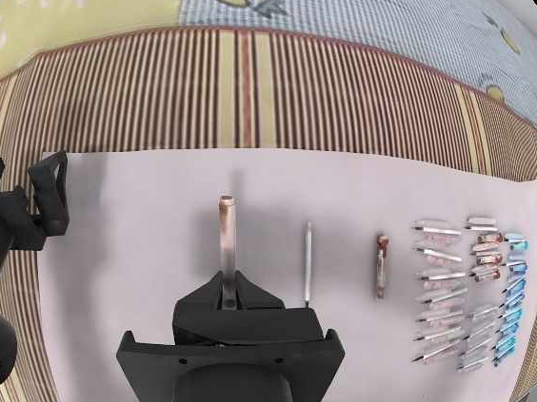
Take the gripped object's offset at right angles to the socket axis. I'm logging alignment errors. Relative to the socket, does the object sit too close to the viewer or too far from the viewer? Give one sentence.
It sits too far from the viewer.
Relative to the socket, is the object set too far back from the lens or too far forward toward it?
Too far back from the lens, 2.8 mm.
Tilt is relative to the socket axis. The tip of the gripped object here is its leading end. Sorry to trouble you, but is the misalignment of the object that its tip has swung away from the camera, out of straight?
Yes
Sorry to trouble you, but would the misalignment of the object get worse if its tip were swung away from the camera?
Yes
